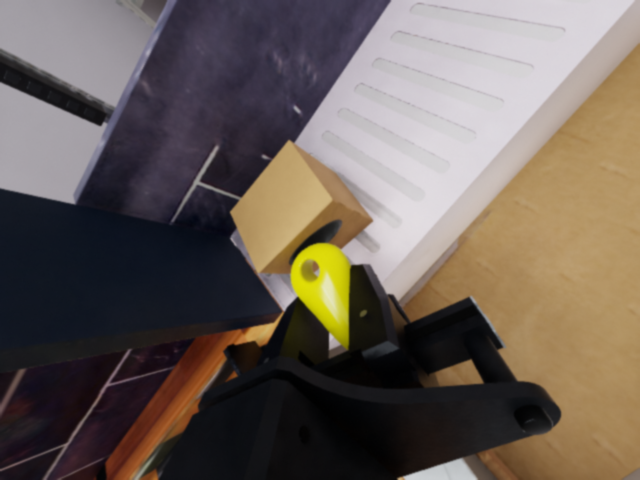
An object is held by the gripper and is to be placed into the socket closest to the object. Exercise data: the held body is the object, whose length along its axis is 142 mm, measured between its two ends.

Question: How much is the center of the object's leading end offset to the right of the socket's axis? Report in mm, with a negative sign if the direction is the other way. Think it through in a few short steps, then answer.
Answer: Leading end at [304, 250], socket at [314, 243]
Gap along the axis ≈ 3.6 mm
Pushed straight in, it lands at [301, 244]
Its miss has a component of 12.2 px to the left
Scale that way ≈ 1.92 px/mm
Offset = 12.2 / 1.92 = 6.4 mm
Answer: -6.4
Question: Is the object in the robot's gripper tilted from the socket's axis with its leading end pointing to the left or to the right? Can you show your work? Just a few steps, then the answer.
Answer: Leading end at [304, 250]
50 mm back along its center line: [362, 341]
If it were straight, that would be at [359, 344]
The difference has a component of 3.3 px to the right
At about 2.34 px/mm, that's 3.3 / 2.34 = 1.4 mm
Its rear end leans asin(1.4 / 50) = 2° that way, so its leading end points to the left
Answer: Left
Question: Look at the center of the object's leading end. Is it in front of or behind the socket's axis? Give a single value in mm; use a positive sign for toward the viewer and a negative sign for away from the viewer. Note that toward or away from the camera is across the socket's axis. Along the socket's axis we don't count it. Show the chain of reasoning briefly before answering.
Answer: Leading end at [304, 250], socket at [314, 243]
Gap along the axis ≈ 3.6 mm
Pushed straight in, it lands at [301, 244]
Its miss has a component of 6.3 px toward the viewer
Scale that way ≈ 0.86 px/mm
Offset = 6.3 / 0.86 = 7.3 mm
Answer: 7.3
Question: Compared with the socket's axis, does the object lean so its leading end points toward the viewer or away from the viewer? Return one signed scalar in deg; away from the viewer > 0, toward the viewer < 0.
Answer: -10
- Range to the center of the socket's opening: 13.0 cm
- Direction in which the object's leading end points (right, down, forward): [-0.53, -0.81, 0.26]
